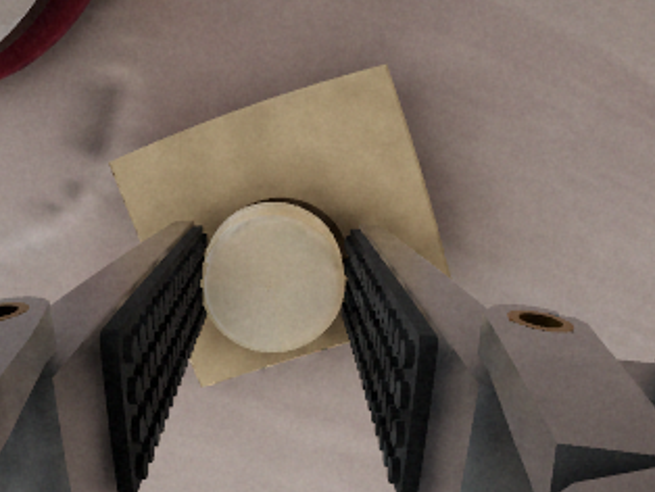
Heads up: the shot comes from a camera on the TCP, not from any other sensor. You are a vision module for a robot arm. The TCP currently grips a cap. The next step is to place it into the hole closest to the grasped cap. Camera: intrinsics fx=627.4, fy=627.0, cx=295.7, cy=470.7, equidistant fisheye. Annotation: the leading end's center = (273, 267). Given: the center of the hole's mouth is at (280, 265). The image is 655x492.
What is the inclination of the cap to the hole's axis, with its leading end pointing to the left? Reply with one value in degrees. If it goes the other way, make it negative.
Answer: 4
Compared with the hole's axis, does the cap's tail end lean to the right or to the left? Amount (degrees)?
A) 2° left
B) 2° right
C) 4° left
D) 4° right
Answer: D
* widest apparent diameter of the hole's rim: 138 px
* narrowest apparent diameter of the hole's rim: 132 px
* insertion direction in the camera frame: [0.04, -0.50, 0.87]
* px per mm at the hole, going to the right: 4.5
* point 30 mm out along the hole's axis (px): (270, 297)
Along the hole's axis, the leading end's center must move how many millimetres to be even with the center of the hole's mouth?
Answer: Hard to tell when looking along the axis: probably 0 to 14 mm. A look from the side would settle it.
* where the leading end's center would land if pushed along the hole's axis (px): (273, 266)
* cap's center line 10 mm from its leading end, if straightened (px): (269, 277)
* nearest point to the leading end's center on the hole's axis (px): (280, 266)
